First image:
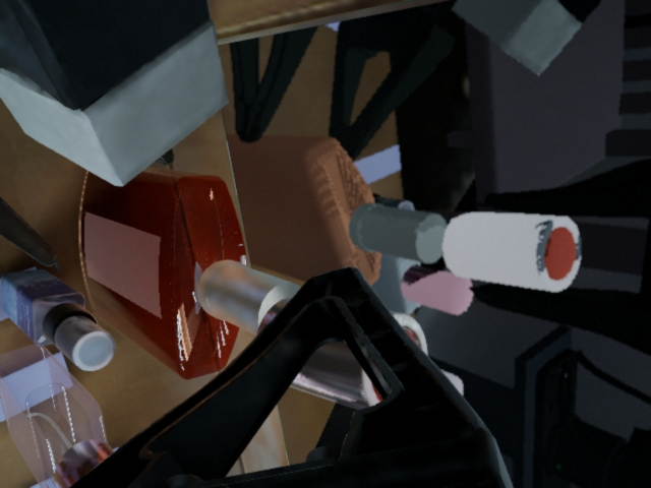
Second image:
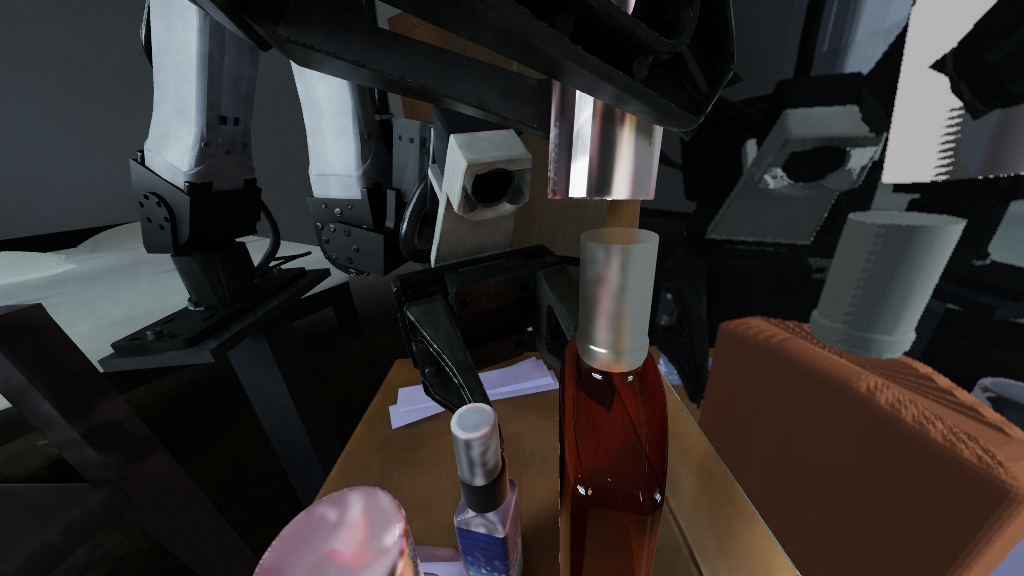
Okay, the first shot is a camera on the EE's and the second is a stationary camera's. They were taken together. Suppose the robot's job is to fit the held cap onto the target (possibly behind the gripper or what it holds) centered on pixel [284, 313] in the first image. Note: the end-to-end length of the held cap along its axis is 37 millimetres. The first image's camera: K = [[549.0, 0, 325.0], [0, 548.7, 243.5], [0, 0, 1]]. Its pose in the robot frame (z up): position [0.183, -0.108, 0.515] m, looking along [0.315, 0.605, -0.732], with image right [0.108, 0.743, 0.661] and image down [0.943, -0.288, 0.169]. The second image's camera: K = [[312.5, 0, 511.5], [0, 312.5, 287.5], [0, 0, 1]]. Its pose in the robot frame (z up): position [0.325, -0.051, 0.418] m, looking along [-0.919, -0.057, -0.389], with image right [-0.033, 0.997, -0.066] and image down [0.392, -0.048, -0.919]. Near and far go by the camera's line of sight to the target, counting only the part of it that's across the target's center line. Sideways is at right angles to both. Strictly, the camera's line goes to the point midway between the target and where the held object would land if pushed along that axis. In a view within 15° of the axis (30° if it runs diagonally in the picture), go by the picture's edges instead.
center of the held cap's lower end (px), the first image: [289, 339]
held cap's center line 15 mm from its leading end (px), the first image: [329, 349]
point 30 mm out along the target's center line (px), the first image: [360, 346]
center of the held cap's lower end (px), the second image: [598, 199]
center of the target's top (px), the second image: [618, 234]
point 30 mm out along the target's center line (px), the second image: [627, 90]
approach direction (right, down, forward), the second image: [0.07, 0.92, 0.39]
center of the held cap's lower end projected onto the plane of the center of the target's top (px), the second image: [596, 239]
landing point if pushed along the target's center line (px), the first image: [269, 330]

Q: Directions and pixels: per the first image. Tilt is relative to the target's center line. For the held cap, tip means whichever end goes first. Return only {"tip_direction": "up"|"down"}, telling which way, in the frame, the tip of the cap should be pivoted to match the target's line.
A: {"tip_direction": "up"}

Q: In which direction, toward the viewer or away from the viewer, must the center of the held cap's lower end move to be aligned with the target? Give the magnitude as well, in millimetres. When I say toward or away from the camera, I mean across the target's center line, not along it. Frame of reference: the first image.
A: 2.5 mm away

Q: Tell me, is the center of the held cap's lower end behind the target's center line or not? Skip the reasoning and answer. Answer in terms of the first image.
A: no

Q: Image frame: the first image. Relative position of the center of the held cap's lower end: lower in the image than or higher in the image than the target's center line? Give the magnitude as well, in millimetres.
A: 5.8 mm lower

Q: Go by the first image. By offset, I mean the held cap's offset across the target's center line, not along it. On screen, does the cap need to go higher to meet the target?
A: Yes
